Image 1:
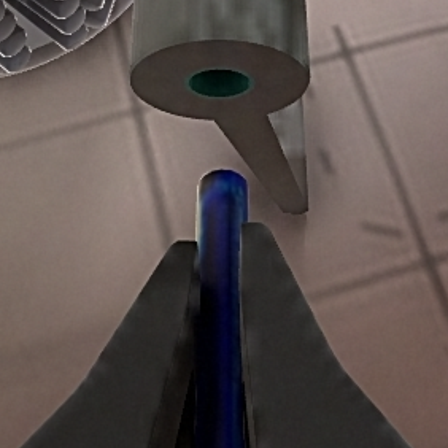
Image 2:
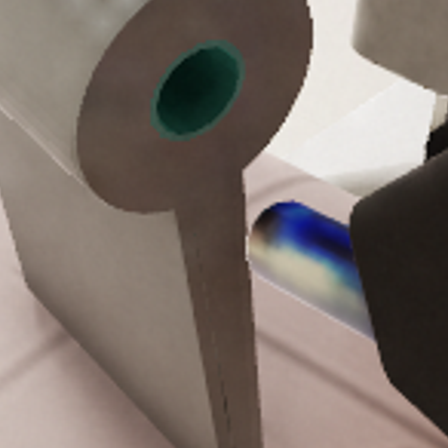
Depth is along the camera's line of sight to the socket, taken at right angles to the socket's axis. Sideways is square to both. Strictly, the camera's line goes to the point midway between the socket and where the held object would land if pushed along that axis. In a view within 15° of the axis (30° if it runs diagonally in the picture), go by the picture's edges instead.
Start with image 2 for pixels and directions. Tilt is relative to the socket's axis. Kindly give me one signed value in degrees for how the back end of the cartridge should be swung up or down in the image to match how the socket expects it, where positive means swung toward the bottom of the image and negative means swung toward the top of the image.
+10°

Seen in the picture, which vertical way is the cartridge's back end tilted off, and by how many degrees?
Up, 10°

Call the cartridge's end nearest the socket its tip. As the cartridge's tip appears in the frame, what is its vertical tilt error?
Tip tilted down

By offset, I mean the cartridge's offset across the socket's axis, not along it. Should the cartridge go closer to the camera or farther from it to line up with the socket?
Closer

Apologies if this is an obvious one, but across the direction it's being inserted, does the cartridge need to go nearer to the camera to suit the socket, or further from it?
nearer

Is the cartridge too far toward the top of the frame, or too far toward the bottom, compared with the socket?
Too far toward the bottom

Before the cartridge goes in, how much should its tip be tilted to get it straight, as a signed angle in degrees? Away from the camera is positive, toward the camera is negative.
-10°

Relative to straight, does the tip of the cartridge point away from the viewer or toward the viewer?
away

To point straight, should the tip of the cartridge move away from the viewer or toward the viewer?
toward
